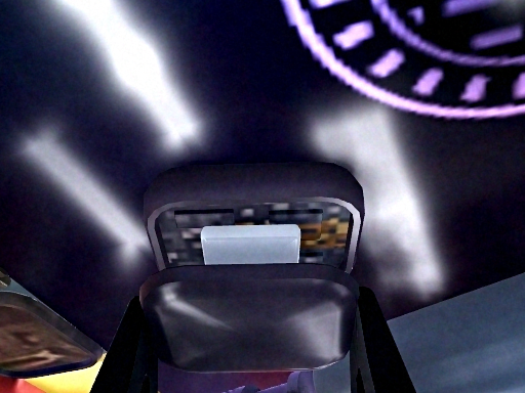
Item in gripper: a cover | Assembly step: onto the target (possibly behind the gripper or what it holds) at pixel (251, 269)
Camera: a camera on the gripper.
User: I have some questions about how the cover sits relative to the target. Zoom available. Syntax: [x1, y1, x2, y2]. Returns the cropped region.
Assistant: [80, 83, 390, 393]
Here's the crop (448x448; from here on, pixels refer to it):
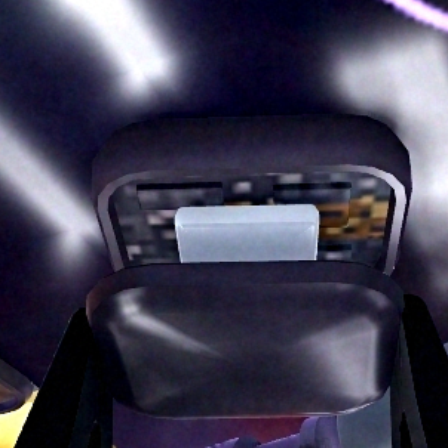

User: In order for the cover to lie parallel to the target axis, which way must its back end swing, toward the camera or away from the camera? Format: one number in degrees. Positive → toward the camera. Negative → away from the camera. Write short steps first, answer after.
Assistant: If it were straight, the cover would be seen about 63° from end-on
It's seen about 57° from end-on
Its back end leans 63 - 57 = 6° toward the camera, so its leading end points away from the camera
So: -6

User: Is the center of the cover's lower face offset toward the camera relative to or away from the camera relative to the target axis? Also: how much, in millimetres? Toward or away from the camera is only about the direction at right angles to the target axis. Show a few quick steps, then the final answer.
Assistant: Leading end at (247, 337), target at (248, 269)
Gap along the axis ≈ 9.9 mm
Pushed straight on, it lands at (246, 277)
Its miss has a component of 7.8 px away from the camera
Scale that way ≈ 3.51 px/mm
Offset = 7.8 / 3.51 = 2.2 mm
So: Away, 2.2 mm

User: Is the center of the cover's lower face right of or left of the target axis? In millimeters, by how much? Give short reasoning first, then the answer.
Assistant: Leading end at (247, 337), target at (248, 269)
Gap along the axis ≈ 9.9 mm
Pushed straight on, it lands at (246, 277)
Its miss has a component of 2.1 px left
Scale that way ≈ 6.76 px/mm
Offset = 2.1 / 6.76 = 0.3 mm
So: Left, 0.3 mm

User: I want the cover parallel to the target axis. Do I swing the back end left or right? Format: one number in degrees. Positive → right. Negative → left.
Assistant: 1

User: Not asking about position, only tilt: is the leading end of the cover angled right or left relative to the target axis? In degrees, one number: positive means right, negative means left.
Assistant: 1
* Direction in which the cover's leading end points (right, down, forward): [-0.01, -0.71, 0.71]
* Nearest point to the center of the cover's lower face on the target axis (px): (249, 330)
